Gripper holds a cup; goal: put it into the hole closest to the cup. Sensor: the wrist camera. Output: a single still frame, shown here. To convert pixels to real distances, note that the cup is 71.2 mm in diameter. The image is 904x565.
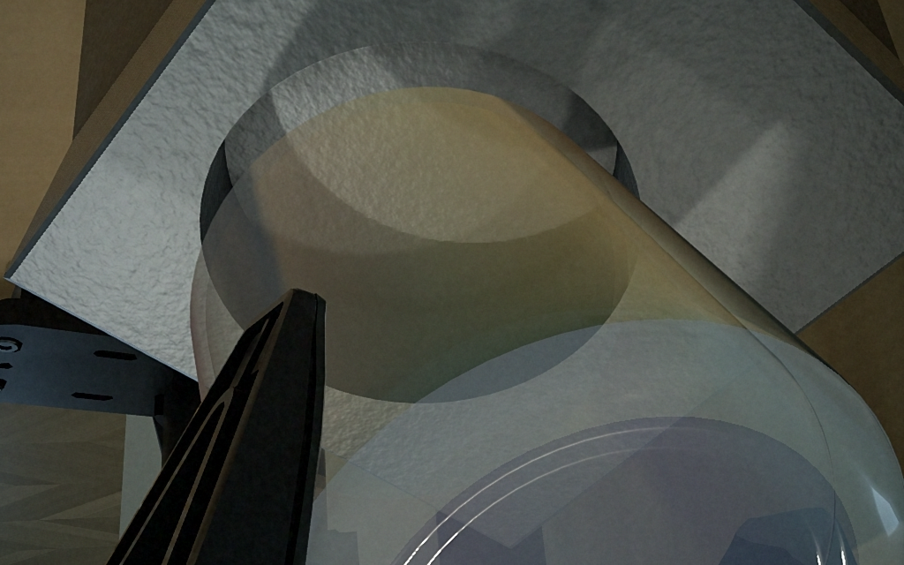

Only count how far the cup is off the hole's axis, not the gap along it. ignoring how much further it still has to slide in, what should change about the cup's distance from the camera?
make it farther

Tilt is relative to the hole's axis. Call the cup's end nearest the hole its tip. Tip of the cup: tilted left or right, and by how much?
Left by 13.0°

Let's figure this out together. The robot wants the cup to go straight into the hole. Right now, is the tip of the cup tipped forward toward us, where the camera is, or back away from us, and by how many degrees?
Back away from us, 14.6 degrees.

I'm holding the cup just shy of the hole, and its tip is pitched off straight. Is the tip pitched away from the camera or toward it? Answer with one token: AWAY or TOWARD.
AWAY
